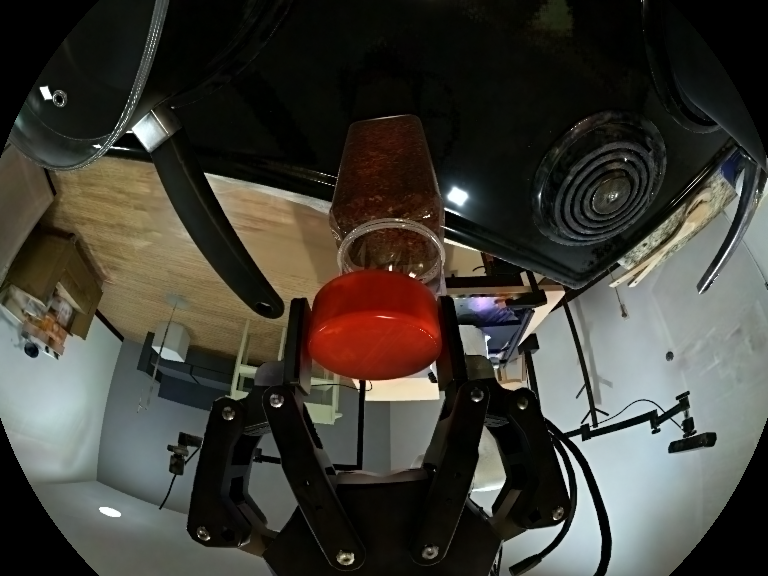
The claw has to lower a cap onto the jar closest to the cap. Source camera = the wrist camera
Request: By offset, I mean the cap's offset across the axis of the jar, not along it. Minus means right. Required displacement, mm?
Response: -8.0 mm

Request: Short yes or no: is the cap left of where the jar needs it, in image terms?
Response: Yes

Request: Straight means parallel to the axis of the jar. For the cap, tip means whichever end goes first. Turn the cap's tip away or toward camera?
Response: toward

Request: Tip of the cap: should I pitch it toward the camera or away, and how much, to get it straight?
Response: Toward, 9°

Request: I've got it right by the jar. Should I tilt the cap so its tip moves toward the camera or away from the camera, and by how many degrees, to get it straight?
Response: Tip toward the camera, 9°

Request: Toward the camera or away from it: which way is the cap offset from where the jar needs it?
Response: Away

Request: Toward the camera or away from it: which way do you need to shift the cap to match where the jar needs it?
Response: Toward

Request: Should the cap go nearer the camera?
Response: Yes
